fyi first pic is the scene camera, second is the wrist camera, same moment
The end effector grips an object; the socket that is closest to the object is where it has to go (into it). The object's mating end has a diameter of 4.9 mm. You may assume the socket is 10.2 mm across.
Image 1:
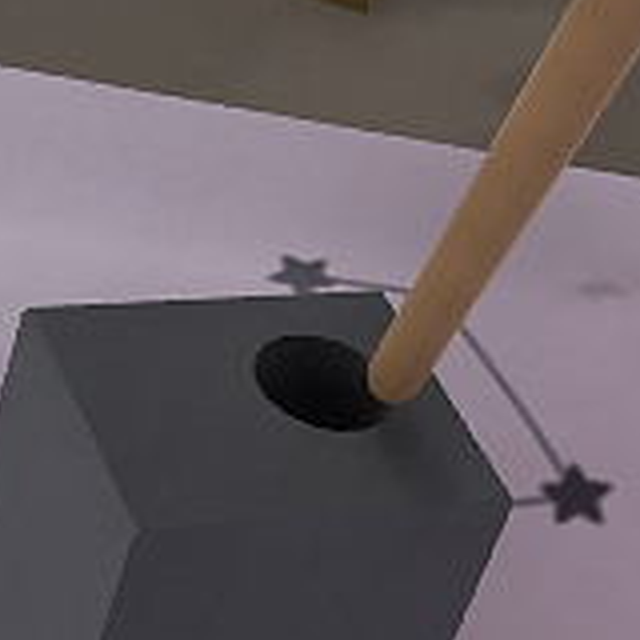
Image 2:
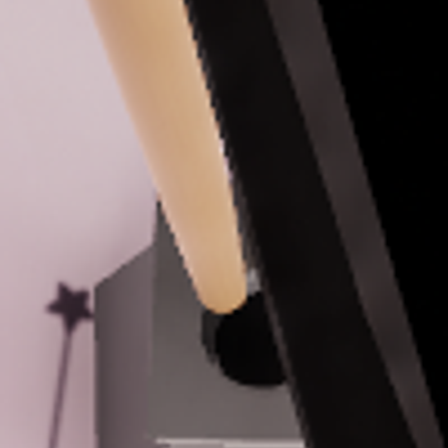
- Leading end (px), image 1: [387, 387]
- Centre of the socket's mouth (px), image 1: [323, 382]
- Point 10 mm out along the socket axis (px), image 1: [363, 274]
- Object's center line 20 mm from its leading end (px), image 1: [502, 197]
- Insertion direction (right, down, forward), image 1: [-0.24, 0.78, 0.58]
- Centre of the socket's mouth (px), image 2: [262, 328]
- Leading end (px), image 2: [223, 293]
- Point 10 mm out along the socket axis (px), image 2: [259, 322]
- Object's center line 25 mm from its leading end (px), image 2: [202, 219]
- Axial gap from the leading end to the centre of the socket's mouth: 1.8 mm
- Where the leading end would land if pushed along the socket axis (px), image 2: [224, 294]
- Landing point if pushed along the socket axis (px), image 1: [380, 406]
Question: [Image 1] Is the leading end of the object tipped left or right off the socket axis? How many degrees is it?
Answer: 7 degrees left
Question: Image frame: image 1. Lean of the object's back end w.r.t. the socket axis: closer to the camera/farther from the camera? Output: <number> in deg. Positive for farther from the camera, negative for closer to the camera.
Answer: -7
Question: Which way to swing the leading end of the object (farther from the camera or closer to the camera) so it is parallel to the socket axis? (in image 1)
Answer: Closer
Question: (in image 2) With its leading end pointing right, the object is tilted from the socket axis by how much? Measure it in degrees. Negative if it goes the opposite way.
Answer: 1
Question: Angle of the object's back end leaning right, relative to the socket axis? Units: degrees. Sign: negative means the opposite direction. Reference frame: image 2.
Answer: -1
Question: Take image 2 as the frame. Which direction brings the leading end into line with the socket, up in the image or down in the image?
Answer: Down
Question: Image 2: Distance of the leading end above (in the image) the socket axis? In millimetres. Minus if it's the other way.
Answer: 3.0
